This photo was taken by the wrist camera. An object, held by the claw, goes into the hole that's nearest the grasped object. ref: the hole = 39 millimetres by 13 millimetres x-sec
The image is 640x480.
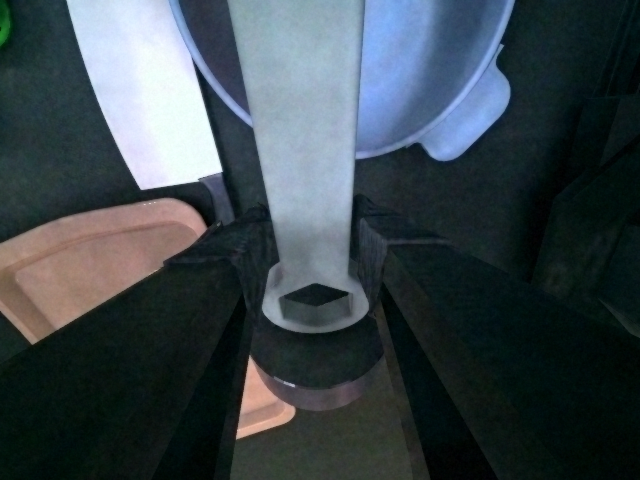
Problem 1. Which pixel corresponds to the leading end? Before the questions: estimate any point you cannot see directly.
(318, 322)

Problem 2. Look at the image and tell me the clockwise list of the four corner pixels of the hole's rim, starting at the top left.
(271, 299), (359, 292), (365, 318), (270, 327)

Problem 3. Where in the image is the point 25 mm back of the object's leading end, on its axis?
(315, 285)

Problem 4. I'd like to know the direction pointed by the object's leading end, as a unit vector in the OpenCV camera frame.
[0.03, 0.70, 0.71]

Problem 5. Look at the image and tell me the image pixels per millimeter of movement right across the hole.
2.4

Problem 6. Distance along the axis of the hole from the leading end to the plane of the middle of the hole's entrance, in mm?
3.5 mm

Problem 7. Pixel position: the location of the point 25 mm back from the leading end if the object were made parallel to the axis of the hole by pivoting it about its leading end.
(316, 285)

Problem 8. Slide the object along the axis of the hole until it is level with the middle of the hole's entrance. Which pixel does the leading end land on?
(318, 327)

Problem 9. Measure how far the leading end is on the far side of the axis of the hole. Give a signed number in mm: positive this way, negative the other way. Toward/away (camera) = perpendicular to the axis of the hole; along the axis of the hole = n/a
-8.4

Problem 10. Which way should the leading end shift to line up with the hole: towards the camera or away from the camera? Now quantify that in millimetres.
8.4 mm away

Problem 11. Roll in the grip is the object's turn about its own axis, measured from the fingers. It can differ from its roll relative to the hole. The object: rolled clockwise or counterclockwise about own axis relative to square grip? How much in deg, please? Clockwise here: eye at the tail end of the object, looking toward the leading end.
0°

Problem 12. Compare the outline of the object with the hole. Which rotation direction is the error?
Clockwise

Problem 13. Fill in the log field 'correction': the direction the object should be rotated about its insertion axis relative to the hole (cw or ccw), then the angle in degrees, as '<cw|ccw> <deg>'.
ccw 2

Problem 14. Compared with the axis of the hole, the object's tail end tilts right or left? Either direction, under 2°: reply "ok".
ok
